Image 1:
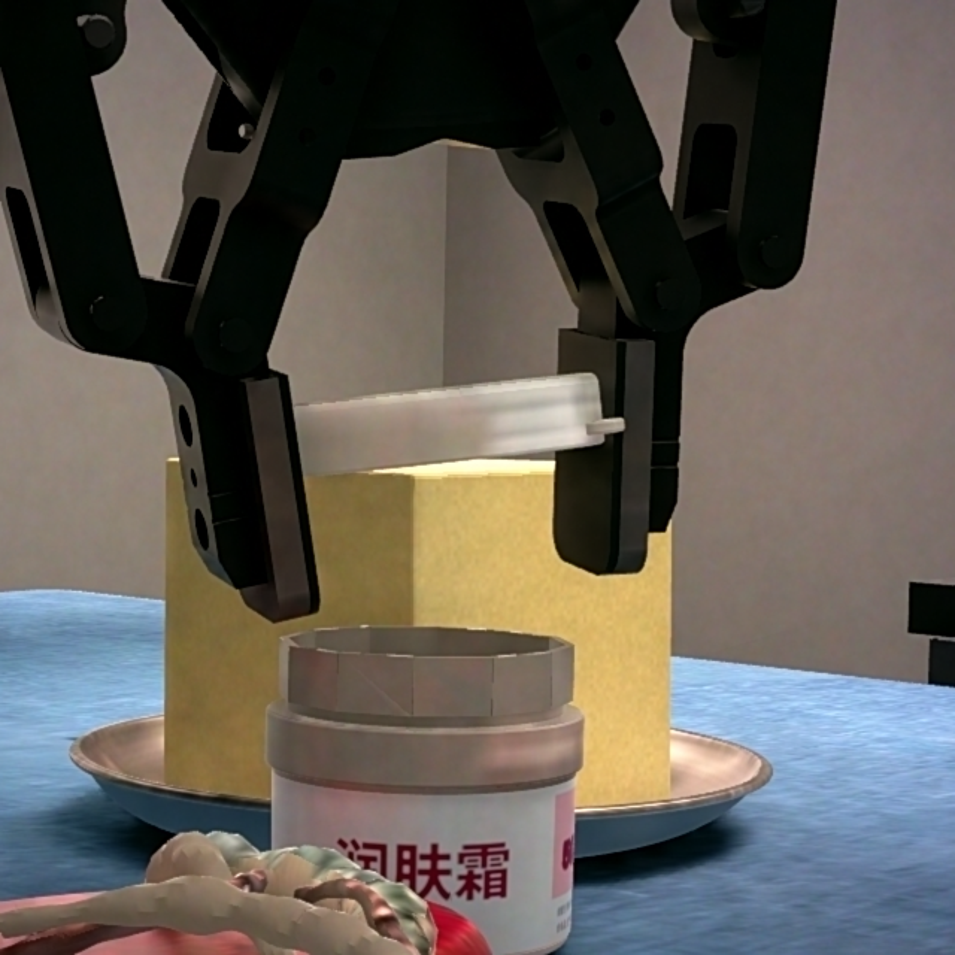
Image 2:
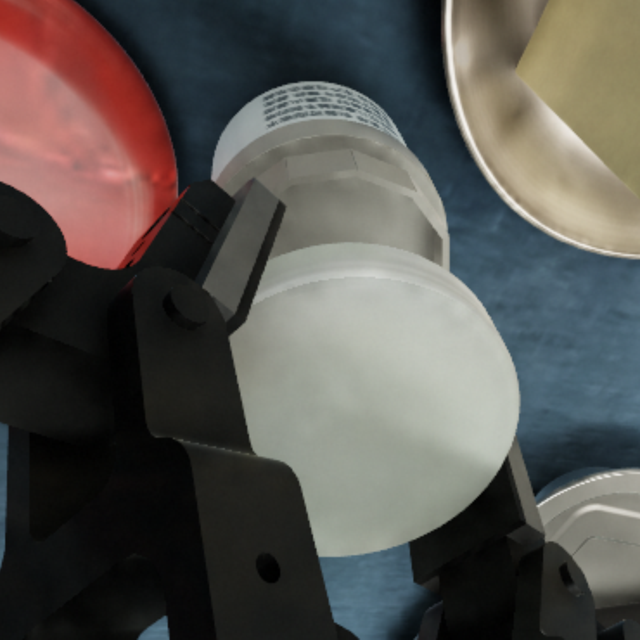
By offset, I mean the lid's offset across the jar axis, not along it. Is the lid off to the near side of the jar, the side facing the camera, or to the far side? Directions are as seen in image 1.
near

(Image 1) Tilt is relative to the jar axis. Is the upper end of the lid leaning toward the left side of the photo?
Yes

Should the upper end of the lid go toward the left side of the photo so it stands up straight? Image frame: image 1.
No

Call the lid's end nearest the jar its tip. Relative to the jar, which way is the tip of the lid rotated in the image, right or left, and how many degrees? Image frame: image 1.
Right, 7 degrees

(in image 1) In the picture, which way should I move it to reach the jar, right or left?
left

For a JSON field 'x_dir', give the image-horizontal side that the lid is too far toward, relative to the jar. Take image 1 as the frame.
right
